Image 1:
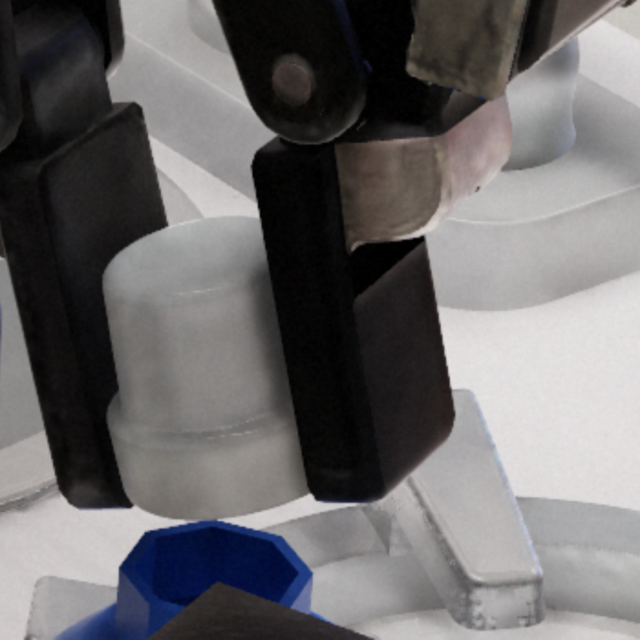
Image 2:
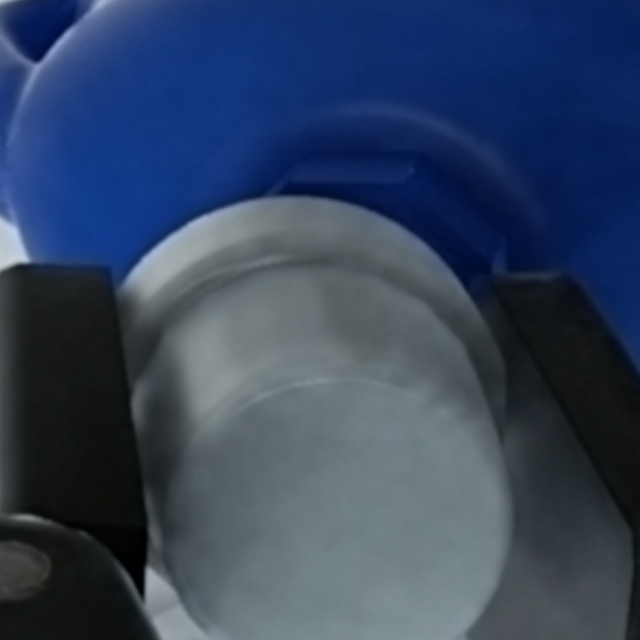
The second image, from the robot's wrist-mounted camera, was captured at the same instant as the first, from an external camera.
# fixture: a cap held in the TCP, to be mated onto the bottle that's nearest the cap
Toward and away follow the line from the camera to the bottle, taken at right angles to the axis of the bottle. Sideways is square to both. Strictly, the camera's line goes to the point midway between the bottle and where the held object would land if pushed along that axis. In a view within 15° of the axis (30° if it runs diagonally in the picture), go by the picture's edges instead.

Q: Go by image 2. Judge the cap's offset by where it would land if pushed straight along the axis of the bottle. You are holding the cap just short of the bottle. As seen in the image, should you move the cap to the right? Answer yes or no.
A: Yes
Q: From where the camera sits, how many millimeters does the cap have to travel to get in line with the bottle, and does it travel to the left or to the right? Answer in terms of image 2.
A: 2 mm, to the right
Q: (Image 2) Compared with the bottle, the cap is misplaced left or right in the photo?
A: Left
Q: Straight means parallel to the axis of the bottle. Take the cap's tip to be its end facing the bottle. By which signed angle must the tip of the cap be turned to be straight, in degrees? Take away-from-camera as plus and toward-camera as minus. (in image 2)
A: -8°
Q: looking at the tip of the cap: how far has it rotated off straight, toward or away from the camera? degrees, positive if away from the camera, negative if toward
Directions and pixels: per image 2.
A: +8°
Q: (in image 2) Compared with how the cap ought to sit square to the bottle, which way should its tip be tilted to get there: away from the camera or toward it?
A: Toward it
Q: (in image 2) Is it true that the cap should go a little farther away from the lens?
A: No
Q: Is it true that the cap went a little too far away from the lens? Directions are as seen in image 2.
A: Yes
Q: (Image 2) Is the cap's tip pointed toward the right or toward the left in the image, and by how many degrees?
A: Toward the left, 14°
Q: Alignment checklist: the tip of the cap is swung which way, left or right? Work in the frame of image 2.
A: left
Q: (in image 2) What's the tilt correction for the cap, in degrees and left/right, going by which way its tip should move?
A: 14° right
